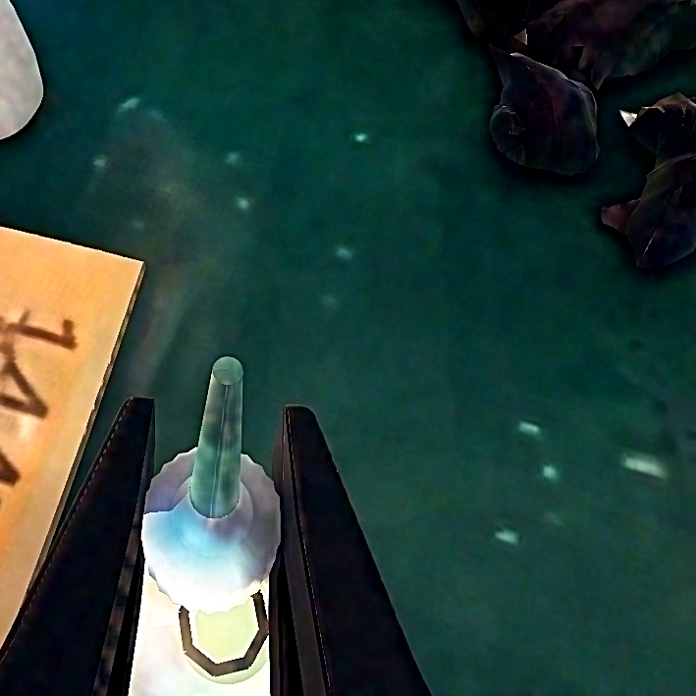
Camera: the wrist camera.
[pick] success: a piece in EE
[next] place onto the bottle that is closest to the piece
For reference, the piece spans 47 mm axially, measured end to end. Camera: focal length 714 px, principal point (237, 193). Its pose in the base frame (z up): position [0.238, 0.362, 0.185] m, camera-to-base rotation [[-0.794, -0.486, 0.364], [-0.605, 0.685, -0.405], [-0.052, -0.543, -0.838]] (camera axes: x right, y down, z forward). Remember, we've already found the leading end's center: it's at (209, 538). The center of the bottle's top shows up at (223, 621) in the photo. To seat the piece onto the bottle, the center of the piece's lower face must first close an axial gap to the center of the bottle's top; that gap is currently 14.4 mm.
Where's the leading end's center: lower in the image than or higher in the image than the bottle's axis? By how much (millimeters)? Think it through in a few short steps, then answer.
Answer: Leading end at (209, 538), bottle at (223, 621)
Gap along the axis ≈ 14.4 mm
Pushed straight on, it lands at (218, 553)
Its miss has a component of 68.7 px up in the image
Scale that way ≈ 8.35 px/mm
Offset = 68.7 / 8.35 = 8.2 mm
=> higher, 8.2 mm
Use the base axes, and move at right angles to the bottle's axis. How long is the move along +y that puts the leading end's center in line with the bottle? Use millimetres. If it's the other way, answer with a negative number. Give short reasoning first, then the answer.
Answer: Move right ≈ 0.8 mm, along [-0.80, -0.61, 0.00]
Move down in the image ≈ 8.2 mm, along [-0.61, 0.80, 0.00]
y: 0.8 × -0.61 + 8.2 × 0.8 = 6.1 mm
=> 6.1
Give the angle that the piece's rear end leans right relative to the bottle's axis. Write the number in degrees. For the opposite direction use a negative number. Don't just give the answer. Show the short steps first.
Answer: Leading end at (209, 538)
30 mm back along its center line: (218, 451)
If it were straight, that would be at (180, 491)
The difference has a component of 36.5 px right
At about 11.22 px/mm, that's 36.5 / 11.22 = 3.3 mm
Its rear end leans asin(3.3 / 30) = 6° that way, so its leading end points left
=> 6
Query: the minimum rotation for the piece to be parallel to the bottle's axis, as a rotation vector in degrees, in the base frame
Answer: [-9, 1, 0]
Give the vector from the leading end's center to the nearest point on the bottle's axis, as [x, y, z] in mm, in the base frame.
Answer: [-5.6, 6.1, 0.0]
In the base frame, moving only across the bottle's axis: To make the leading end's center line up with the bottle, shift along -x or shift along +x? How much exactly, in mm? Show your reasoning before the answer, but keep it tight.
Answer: Move right ≈ 0.8 mm, along [-0.80, -0.61, 0.00]
Move down in the image ≈ 8.2 mm, along [-0.61, 0.80, 0.00]
x: 0.8 × -0.8 + 8.2 × -0.61 = -5.6 mm
=> -x, 5.6 mm
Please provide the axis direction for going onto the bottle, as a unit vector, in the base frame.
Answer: [0.00, 0.00, -1.00]
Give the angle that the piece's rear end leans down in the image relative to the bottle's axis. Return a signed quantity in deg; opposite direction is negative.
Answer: -7
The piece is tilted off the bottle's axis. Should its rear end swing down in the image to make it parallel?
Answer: yes
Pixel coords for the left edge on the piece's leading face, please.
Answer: (142, 537)
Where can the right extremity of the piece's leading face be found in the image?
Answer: (276, 540)
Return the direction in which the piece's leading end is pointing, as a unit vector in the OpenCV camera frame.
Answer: [-0.06, 0.63, 0.77]
